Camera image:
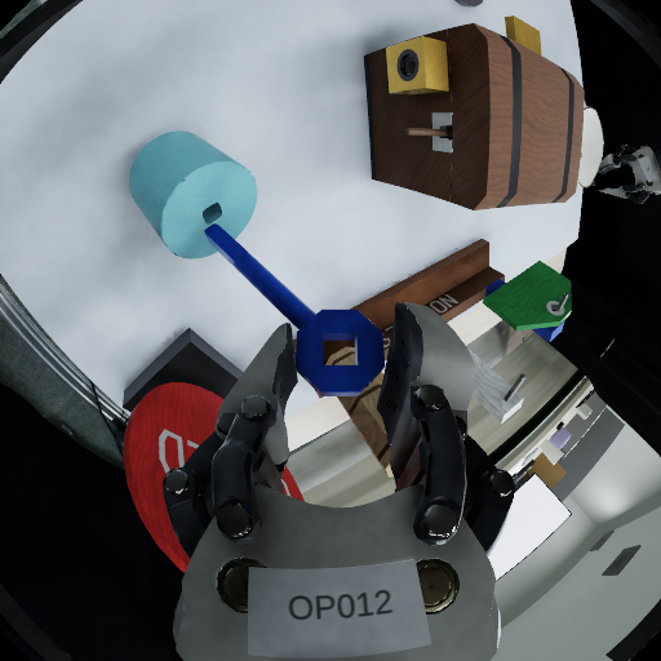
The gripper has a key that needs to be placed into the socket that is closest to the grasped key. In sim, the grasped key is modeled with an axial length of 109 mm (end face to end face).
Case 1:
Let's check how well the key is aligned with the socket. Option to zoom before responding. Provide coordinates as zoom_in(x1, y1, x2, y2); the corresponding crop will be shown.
zoom_in(150, 160, 280, 290)
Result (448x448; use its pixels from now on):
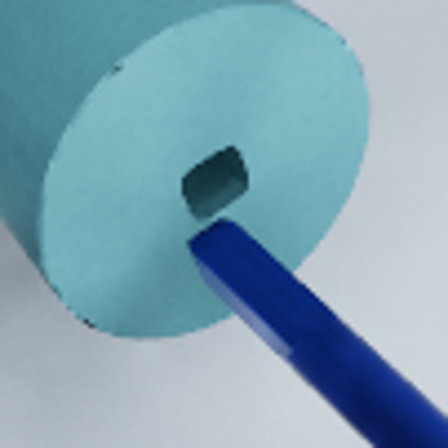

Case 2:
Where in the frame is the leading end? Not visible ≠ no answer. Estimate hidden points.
[208, 241]

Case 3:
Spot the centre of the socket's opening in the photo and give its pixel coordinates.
[215, 183]

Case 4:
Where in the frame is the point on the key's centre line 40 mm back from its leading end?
[366, 391]

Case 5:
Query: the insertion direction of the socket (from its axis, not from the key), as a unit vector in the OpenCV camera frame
[-0.69, -0.67, 0.27]

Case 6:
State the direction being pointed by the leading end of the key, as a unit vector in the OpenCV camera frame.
[-0.71, -0.65, 0.26]

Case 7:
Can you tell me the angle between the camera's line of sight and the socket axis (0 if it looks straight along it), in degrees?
43.2°

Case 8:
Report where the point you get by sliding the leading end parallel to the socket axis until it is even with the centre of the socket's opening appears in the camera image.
[182, 214]

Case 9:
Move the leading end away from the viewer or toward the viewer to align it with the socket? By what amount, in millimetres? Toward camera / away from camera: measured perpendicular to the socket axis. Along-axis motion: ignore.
0 mm

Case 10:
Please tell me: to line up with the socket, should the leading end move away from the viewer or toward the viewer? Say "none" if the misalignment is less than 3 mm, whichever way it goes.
none

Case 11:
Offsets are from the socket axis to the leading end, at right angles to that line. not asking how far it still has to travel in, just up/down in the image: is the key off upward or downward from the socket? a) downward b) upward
a

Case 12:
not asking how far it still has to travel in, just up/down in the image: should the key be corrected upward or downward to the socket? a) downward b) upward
b

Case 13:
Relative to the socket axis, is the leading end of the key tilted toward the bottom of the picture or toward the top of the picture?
Down

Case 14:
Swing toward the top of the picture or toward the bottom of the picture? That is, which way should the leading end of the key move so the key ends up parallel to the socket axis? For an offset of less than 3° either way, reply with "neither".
neither

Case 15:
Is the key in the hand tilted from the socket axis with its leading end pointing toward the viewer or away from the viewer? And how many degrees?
Toward, 0.9°
